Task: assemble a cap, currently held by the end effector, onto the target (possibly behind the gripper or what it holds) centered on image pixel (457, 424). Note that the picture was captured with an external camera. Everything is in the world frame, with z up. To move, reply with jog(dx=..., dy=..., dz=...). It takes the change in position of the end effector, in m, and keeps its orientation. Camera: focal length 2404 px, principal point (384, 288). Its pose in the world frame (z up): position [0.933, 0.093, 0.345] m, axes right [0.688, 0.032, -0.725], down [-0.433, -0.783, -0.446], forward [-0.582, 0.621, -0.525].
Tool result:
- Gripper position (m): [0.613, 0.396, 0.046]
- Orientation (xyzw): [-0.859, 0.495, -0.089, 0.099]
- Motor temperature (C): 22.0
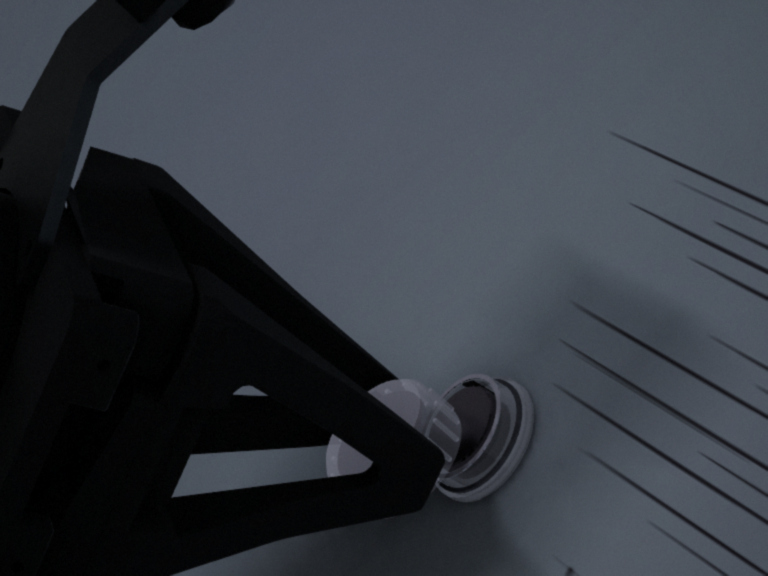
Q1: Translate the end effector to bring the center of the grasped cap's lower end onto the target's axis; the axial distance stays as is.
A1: jog(dx=0.011, dy=0.006, dz=0.000)
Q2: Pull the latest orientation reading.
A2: [-0.859, 0.495, -0.089, 0.099]
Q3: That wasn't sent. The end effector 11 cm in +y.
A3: jog(dx=0.000, dy=0.110, dz=0.000)
